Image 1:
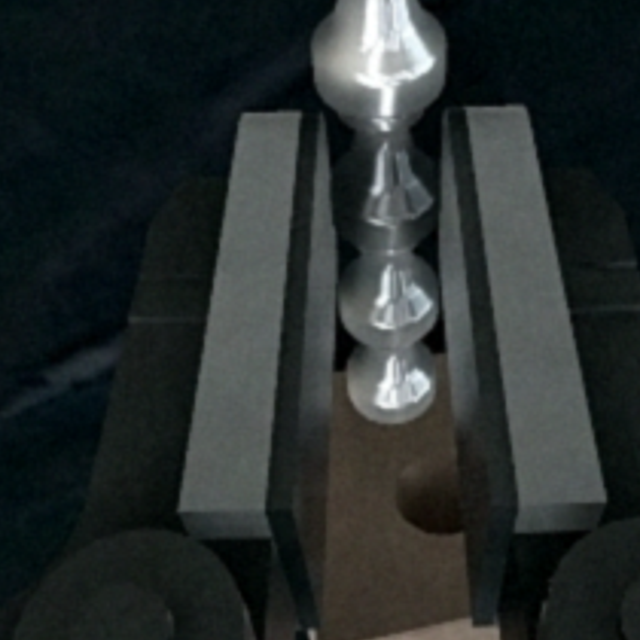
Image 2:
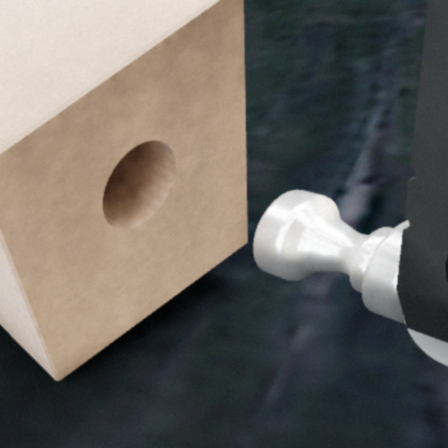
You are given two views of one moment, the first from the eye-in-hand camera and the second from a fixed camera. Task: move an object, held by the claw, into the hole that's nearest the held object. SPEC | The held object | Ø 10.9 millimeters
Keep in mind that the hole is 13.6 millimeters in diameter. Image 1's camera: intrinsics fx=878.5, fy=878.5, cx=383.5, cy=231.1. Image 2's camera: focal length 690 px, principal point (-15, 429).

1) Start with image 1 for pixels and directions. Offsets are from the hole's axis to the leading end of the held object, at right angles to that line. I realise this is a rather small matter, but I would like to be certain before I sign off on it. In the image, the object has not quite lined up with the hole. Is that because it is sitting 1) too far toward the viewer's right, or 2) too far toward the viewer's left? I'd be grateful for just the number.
2
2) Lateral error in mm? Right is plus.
-6.6 mm
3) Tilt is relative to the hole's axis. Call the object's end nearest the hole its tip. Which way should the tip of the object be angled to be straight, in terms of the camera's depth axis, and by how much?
Toward the camera, 12°
